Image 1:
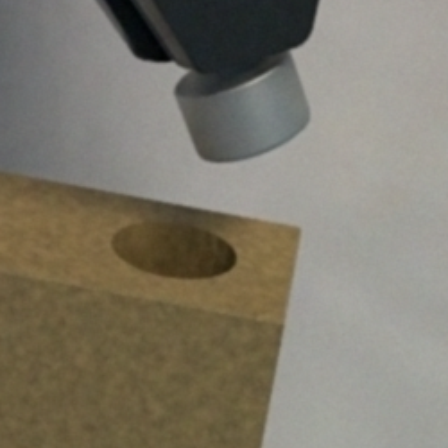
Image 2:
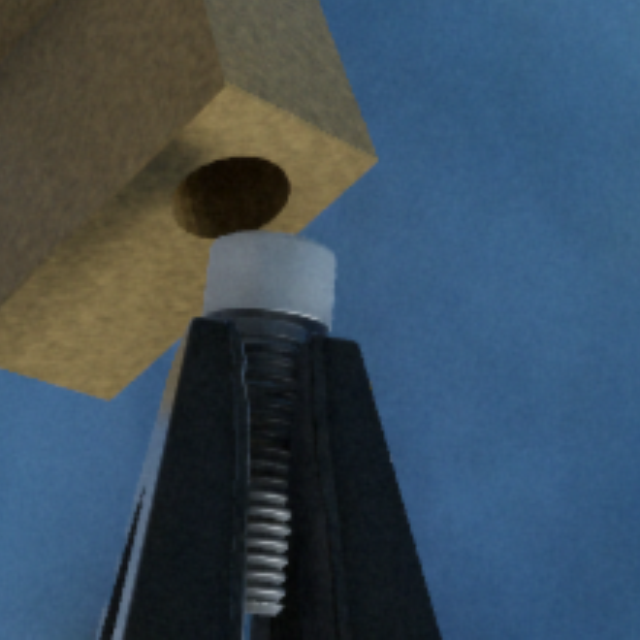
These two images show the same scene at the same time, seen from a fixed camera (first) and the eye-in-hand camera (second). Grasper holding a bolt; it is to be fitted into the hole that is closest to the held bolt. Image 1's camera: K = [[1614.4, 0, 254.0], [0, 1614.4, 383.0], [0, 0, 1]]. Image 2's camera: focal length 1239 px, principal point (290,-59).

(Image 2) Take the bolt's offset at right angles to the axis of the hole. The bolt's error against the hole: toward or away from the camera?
Toward

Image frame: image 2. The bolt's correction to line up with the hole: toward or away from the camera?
Away

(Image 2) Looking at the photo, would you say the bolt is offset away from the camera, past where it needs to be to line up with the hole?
No

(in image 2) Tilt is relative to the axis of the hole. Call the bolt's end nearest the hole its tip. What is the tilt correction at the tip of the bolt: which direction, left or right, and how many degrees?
Left, 20°

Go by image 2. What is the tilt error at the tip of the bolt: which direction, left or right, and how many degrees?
Right, 20°

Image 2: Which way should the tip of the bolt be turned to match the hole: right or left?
Left

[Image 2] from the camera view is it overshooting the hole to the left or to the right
to the right

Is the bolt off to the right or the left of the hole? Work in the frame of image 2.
It's off to the right.

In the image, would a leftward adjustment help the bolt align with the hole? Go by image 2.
Yes

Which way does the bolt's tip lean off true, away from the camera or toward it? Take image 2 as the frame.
Toward

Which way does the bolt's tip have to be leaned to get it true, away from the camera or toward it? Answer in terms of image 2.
Away

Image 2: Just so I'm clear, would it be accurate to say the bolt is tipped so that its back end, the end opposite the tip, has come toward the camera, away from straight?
No
